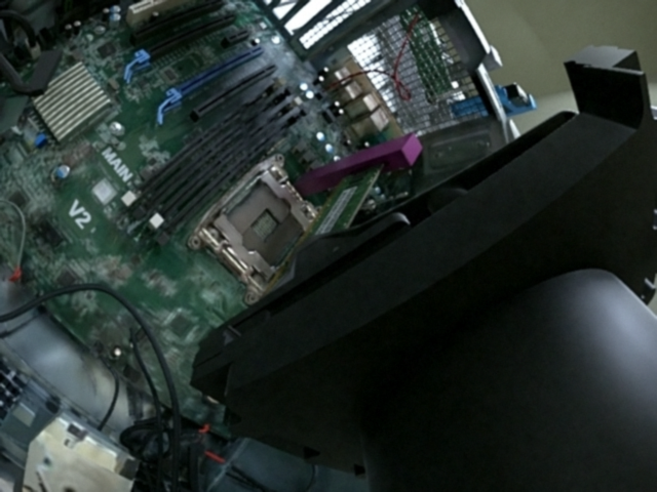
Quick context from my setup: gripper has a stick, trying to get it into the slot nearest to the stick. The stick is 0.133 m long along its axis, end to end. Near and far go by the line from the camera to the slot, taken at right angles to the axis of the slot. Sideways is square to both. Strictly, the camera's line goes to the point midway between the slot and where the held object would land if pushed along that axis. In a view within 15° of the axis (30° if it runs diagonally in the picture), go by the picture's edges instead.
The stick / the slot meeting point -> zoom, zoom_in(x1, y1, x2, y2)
zoom_in(280, 110, 420, 250)
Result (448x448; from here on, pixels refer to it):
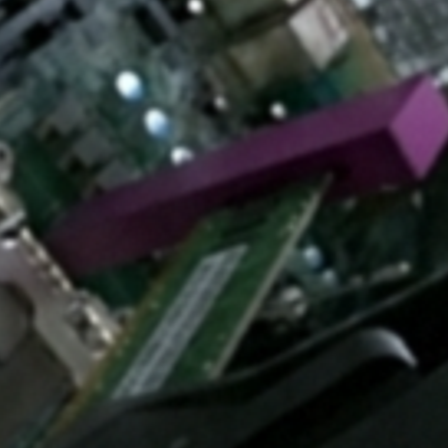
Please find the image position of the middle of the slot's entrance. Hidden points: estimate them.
(282, 188)
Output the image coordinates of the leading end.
(263, 198)
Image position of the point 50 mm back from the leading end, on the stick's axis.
(148, 376)
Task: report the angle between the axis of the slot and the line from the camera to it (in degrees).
45 degrees
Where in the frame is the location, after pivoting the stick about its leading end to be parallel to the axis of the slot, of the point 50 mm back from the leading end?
(120, 379)
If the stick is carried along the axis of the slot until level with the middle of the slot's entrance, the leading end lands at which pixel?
(275, 184)
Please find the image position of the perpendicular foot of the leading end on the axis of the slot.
(271, 202)
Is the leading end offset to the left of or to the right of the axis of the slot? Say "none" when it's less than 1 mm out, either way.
left
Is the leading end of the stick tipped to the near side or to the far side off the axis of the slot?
far side
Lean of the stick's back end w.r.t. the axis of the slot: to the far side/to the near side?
near side
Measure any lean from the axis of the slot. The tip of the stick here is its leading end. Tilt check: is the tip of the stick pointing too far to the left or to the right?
left
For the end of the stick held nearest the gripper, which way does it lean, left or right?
right
